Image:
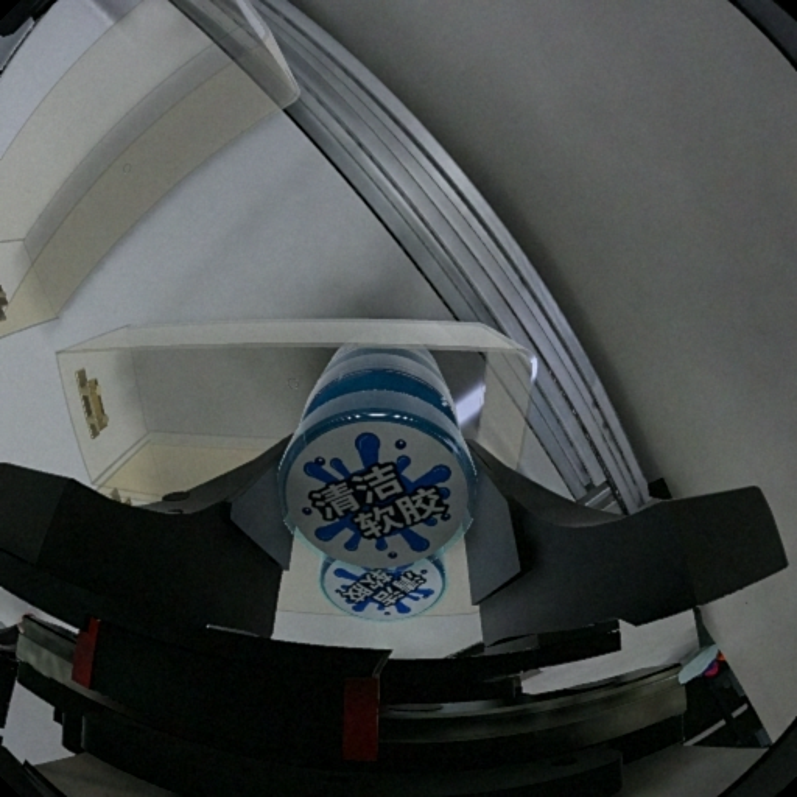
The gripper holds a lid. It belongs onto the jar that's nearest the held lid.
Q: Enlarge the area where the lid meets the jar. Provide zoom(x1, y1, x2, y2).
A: zoom(210, 290, 500, 580)
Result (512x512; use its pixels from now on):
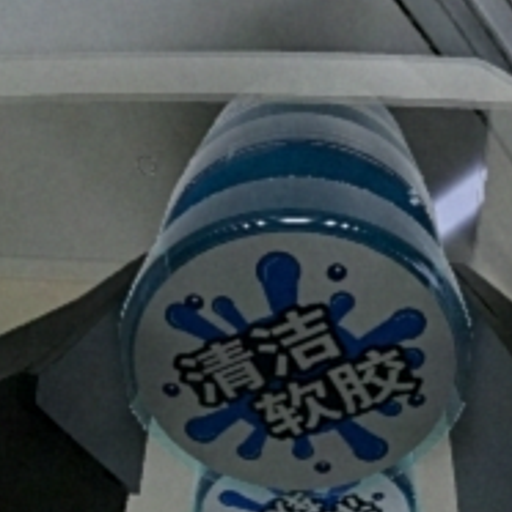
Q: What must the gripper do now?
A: Move the lid 3.1 mm closer to the camera. Then slide it straight on.
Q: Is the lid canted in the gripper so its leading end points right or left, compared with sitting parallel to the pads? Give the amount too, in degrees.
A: left, 1°
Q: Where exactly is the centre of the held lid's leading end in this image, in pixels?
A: [296, 331]
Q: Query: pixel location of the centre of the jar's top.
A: [298, 282]
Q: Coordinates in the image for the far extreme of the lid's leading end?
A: [289, 451]
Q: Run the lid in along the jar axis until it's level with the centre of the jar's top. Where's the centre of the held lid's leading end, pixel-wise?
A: [298, 295]
